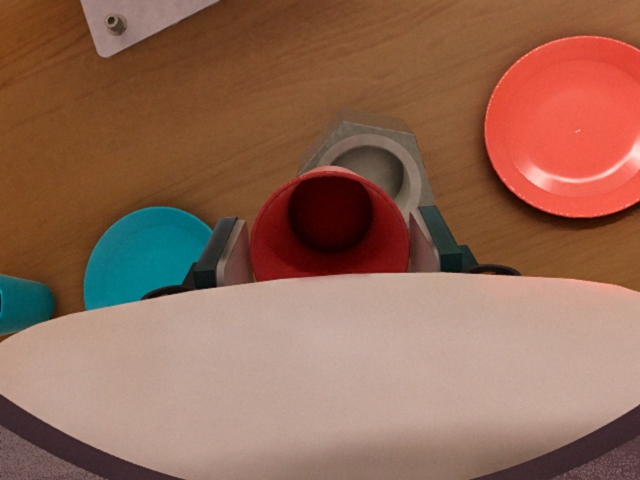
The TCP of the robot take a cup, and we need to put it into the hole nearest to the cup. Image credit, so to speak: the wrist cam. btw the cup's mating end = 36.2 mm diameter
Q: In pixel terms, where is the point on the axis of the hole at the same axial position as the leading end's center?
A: [374, 226]
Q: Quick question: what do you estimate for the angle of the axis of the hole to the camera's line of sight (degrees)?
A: 14 deg
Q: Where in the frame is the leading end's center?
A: [330, 210]
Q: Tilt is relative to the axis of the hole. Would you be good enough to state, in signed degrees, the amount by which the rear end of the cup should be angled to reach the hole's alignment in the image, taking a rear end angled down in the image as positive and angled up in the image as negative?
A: +5°
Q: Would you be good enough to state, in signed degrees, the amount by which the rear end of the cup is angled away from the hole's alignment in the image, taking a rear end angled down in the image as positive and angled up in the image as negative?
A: -5°
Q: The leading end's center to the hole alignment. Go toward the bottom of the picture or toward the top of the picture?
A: Down
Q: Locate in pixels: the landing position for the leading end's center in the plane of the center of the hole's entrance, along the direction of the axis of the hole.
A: [330, 175]
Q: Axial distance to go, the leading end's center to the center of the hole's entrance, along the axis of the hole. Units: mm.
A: Can't tell exactly when looking along the axis: roughly 49 to 76 mm. A look from the side would settle it.
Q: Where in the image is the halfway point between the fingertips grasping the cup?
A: [331, 262]
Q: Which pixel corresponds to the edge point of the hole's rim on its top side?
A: [367, 144]
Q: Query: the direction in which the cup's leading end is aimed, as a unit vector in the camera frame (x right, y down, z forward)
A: [0.02, -0.24, 0.97]
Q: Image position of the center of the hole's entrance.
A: [366, 188]
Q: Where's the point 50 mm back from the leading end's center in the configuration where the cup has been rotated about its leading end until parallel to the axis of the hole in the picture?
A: [329, 262]
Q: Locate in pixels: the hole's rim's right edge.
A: [410, 189]
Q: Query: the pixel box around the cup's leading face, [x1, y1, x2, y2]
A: [284, 165, 375, 254]
